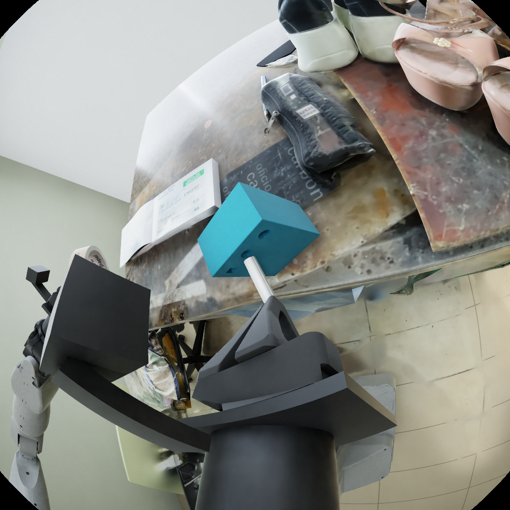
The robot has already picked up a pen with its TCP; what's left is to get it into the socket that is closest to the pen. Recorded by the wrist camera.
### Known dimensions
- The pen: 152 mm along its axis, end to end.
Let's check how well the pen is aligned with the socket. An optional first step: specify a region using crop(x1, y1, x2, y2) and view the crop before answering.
crop(200, 210, 300, 310)
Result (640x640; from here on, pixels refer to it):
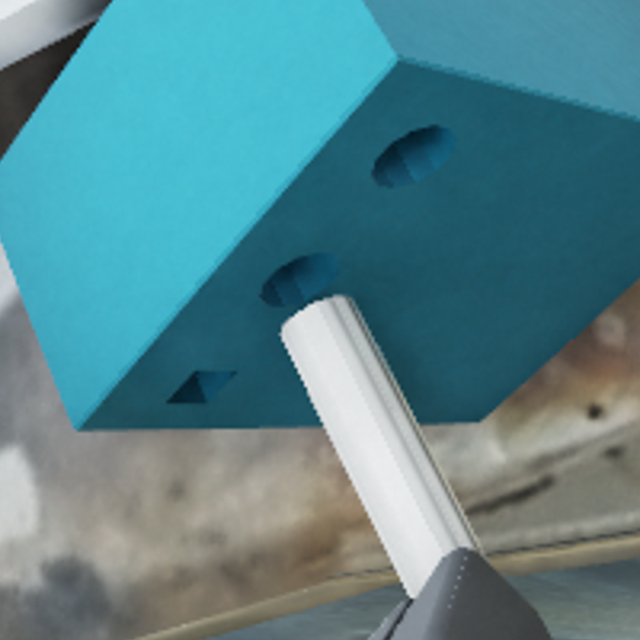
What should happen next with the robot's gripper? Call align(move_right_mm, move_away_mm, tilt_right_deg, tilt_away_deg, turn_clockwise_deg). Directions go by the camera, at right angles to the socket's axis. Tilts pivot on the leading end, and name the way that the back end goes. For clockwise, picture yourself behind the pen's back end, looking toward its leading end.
align(0.3, -1.8, 0, -5, 0)
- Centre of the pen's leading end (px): (317, 318)
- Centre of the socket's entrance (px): (300, 280)
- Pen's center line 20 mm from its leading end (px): (387, 457)
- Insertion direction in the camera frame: [-0.42, -0.79, 0.46]
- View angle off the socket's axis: 62°
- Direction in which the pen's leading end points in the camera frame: [-0.43, -0.82, 0.38]
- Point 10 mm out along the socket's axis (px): (333, 344)
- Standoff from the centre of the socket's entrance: 5 mm
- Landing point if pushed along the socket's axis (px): (301, 287)
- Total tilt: 5°
